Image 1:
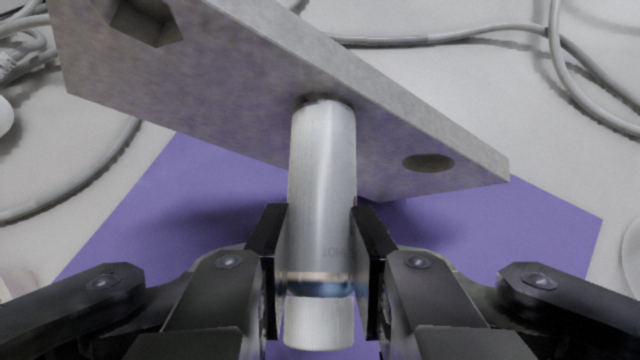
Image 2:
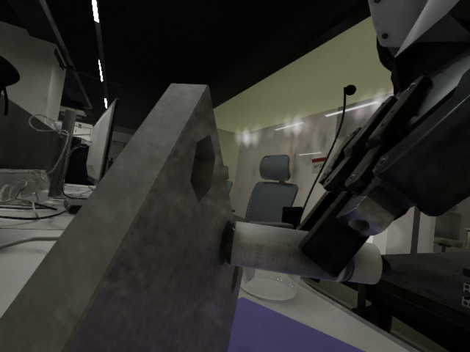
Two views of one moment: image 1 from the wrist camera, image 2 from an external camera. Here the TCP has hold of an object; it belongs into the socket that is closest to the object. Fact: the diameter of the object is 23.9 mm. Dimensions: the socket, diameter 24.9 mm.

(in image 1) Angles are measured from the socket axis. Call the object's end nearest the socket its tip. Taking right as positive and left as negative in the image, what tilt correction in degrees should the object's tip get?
6.5°
